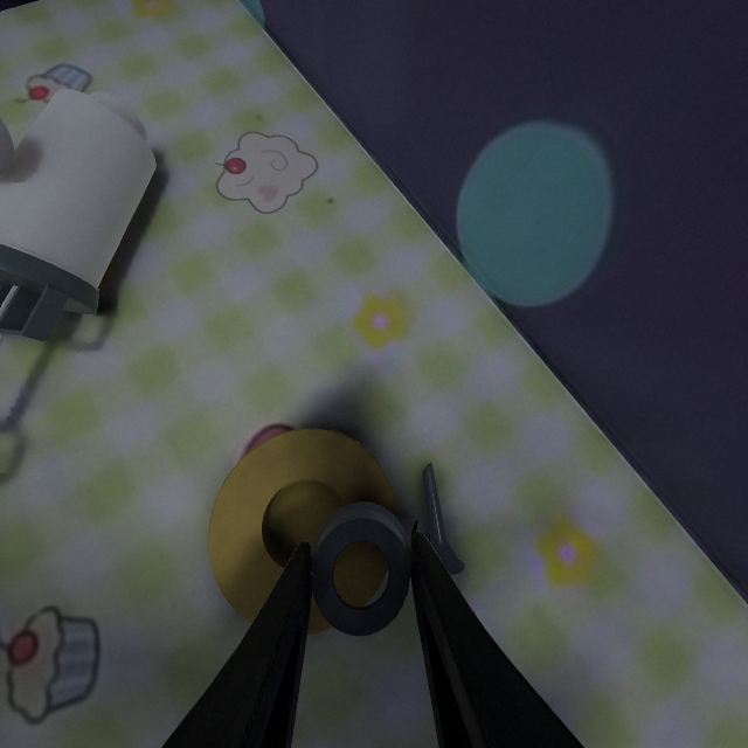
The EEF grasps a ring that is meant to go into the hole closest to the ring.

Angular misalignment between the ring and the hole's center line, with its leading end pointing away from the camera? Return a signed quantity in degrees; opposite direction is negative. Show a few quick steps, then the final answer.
Leading end at (361, 556)
10 mm back along its center line: (361, 567)
If it were straight, that would be at (361, 570)
The difference has a component of 3.3 px towards the camera
At about 3.5 px/mm, that's 3.3 / 3.5 = 0.9 mm
Its back end leans asin(0.9 / 10) = 5° that way, so its leading end points away from the camera
So: 5
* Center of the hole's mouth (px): (304, 523)
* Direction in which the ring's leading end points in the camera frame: [-0.04, 0.32, 0.95]
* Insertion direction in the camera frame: [-0.06, 0.22, 0.97]
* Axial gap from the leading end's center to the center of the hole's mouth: 20.6 mm
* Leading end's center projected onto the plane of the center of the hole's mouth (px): (361, 534)
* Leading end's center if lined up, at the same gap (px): (293, 543)
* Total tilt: 6°
